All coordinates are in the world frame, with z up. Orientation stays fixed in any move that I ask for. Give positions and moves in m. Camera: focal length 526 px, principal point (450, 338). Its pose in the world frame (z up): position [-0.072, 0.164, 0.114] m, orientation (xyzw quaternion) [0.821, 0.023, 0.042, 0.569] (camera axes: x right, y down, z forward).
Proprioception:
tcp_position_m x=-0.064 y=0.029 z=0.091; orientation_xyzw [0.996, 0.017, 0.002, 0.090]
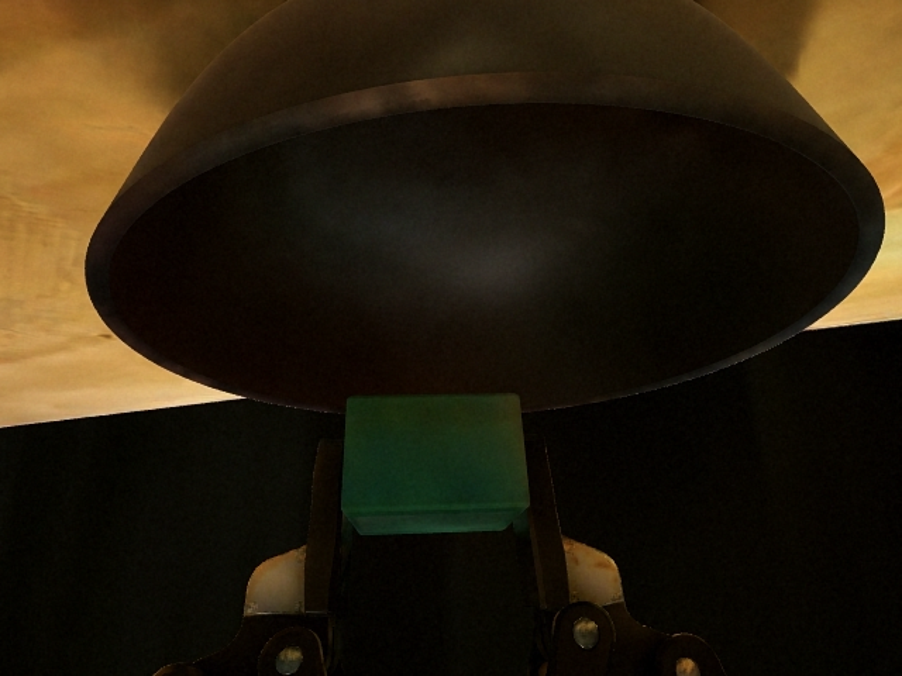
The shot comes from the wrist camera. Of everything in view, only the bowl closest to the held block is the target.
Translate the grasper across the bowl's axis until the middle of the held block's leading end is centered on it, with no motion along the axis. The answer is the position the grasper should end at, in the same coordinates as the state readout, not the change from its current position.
x=-0.052 y=0.038 z=0.091
